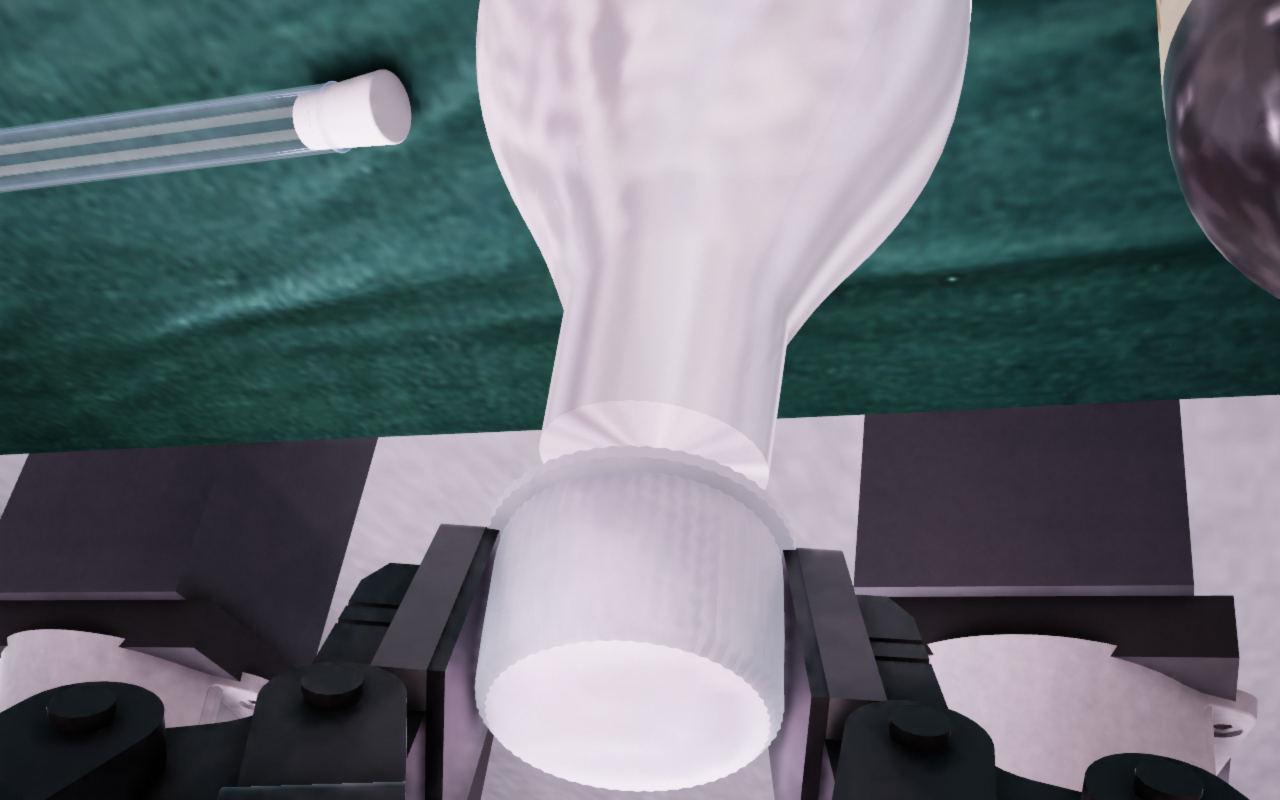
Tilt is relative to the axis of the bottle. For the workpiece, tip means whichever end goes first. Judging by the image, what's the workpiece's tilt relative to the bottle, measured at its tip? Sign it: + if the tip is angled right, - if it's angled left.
-3°
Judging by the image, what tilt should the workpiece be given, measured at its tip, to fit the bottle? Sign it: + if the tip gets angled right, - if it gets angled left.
3°
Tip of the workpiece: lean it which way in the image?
Right
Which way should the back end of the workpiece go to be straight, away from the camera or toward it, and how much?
Away from the camera, 12 degrees.
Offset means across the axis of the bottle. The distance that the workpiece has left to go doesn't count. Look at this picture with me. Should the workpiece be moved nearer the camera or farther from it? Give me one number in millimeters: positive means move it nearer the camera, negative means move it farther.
+4.6 mm
